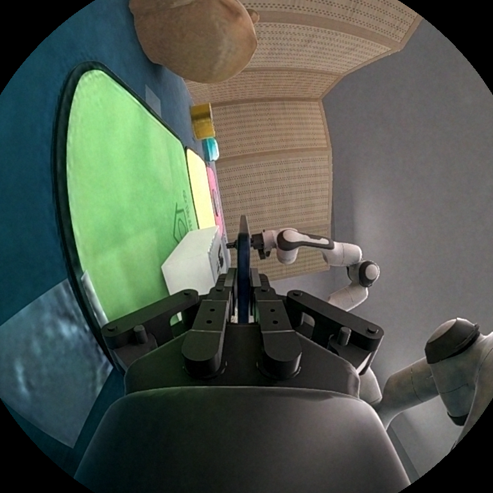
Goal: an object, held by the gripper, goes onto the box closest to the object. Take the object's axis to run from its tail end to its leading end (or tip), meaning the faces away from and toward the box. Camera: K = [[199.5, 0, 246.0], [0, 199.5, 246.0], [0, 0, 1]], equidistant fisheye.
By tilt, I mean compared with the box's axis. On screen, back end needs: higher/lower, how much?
Higher, 10°
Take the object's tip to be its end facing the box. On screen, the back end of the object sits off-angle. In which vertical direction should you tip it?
Up
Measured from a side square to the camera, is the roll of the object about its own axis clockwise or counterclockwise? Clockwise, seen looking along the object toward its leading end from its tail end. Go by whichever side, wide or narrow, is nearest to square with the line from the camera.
counterclockwise
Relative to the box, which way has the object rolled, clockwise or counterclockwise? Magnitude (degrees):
clockwise, 2°
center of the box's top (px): (220, 261)
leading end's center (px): (239, 258)
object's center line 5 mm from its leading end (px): (243, 258)
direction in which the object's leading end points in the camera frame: [-1.00, -0.01, -0.02]
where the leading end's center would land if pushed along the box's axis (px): (219, 261)
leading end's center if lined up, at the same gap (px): (239, 258)
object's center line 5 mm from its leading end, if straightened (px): (243, 257)
